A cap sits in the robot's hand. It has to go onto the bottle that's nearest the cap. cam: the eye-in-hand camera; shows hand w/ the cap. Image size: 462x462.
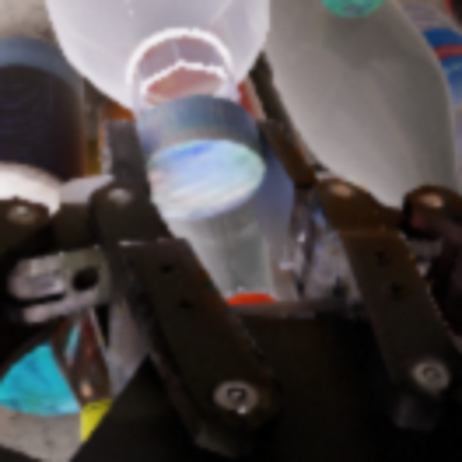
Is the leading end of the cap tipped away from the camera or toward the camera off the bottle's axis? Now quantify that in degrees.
toward, 12 degrees

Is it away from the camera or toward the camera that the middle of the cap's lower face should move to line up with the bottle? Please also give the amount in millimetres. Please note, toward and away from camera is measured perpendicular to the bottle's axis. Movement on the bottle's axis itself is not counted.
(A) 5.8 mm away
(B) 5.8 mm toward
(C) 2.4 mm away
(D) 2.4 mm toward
B

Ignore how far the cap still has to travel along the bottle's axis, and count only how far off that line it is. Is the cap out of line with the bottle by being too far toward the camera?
No

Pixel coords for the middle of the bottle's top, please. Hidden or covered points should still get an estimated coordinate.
(187, 106)

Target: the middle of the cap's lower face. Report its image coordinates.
(192, 138)

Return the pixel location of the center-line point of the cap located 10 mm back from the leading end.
(197, 170)

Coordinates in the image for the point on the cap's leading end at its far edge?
(201, 176)

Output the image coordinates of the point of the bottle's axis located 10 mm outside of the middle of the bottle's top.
(192, 130)

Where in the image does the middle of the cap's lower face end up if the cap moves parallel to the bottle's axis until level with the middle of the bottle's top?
(189, 124)

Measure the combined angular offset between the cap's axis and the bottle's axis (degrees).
12 degrees
